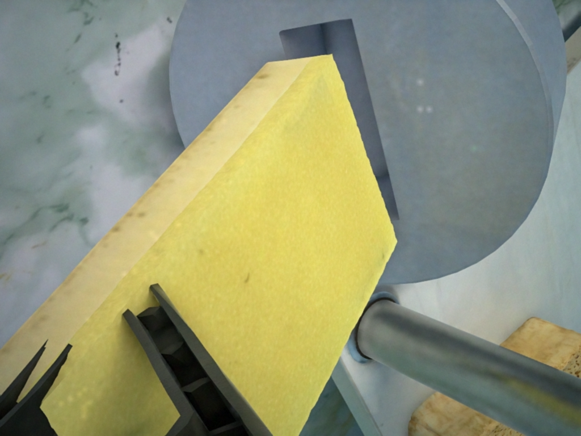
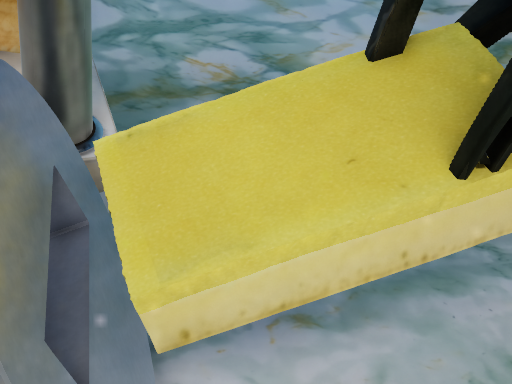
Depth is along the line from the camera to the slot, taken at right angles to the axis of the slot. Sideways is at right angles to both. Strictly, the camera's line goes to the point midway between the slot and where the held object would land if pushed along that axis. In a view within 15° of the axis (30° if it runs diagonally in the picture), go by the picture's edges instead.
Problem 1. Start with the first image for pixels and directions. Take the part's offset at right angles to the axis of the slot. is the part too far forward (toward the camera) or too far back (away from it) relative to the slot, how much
too far forward, 2.8 mm
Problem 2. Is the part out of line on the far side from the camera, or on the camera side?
On the camera side, 2.8 mm.
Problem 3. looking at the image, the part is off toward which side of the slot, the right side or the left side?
the right side
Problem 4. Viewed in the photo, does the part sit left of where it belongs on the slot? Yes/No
No
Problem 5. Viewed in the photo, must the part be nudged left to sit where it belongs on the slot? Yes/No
Yes
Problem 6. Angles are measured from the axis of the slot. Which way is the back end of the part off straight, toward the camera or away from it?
Away from the camera, by 10.0°.
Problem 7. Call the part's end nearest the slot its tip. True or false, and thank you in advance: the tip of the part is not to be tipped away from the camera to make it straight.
False
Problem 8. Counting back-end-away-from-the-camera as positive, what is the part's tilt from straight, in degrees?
10.0 degrees
